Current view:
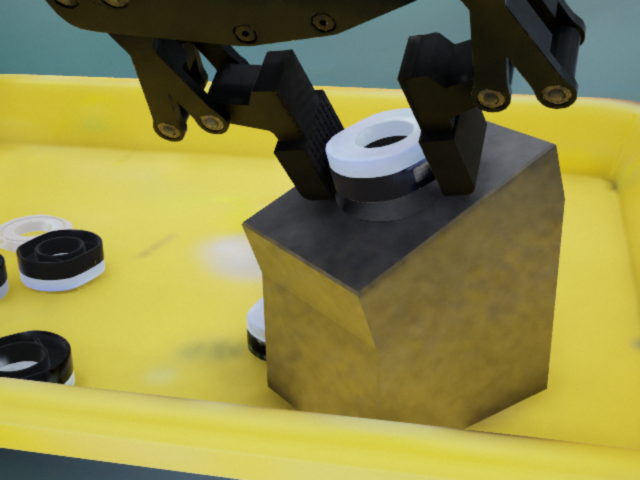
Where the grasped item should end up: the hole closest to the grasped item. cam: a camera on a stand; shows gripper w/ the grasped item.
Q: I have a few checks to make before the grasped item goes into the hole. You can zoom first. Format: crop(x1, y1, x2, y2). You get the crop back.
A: crop(290, 30, 570, 310)
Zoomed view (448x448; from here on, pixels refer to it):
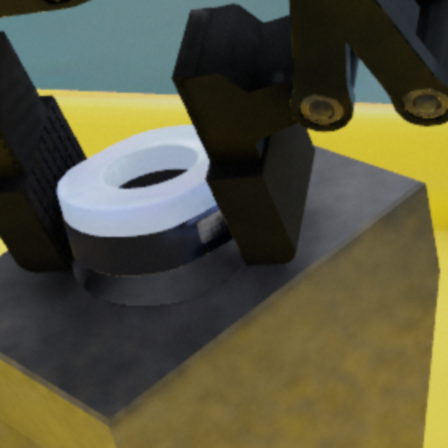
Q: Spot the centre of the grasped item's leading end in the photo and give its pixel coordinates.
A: (165, 228)
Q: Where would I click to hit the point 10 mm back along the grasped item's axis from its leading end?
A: (149, 165)
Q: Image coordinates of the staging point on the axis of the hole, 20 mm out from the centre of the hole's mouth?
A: (139, 122)
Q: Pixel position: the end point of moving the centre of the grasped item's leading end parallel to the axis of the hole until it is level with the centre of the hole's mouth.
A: (171, 248)
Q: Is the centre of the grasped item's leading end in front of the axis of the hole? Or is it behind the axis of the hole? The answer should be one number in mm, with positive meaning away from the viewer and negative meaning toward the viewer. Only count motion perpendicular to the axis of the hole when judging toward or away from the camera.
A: -2
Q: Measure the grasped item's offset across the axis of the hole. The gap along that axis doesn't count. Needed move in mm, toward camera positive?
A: -2 mm
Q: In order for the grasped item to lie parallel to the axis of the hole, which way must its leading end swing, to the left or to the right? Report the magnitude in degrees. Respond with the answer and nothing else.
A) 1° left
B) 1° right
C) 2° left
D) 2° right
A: D
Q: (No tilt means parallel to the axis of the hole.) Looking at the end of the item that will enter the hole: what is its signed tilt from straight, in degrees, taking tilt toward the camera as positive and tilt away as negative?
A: 8°
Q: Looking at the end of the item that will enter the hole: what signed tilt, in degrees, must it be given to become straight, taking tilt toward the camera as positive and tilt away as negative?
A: -8°
